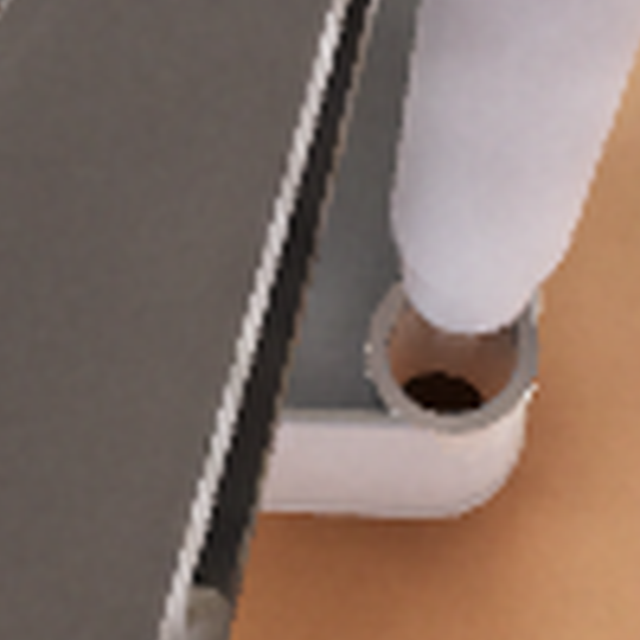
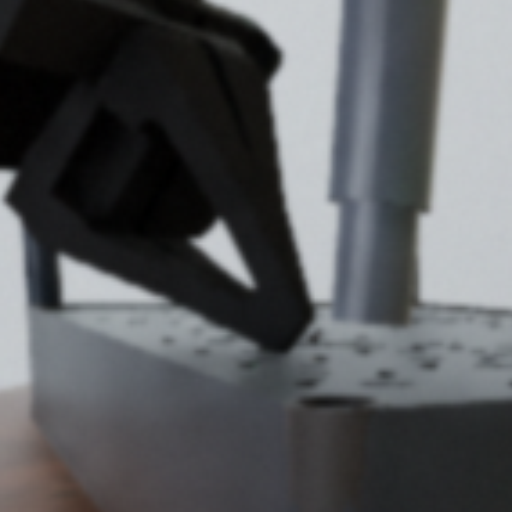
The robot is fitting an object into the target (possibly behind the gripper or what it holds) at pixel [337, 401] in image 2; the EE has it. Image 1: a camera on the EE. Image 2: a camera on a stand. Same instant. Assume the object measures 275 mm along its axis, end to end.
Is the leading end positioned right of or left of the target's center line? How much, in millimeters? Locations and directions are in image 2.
Right, 5.3 mm
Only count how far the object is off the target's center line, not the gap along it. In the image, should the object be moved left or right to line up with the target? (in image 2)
Left
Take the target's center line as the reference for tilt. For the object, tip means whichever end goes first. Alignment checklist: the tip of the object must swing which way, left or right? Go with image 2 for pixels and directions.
right
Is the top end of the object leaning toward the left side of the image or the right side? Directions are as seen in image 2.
Right side
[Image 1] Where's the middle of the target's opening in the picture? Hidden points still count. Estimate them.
[453, 347]
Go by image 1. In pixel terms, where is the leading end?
[468, 267]
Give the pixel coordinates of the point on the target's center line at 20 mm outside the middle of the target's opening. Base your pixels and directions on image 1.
[461, 311]
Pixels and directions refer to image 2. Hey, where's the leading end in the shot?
[370, 322]
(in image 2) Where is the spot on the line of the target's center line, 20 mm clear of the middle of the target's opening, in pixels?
[336, 273]
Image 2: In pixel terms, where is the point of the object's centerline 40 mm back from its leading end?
[391, 58]
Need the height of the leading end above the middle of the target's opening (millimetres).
12.4 mm
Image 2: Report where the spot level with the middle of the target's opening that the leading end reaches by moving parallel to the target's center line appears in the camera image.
[371, 400]
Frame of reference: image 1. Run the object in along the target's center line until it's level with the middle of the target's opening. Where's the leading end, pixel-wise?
[463, 291]
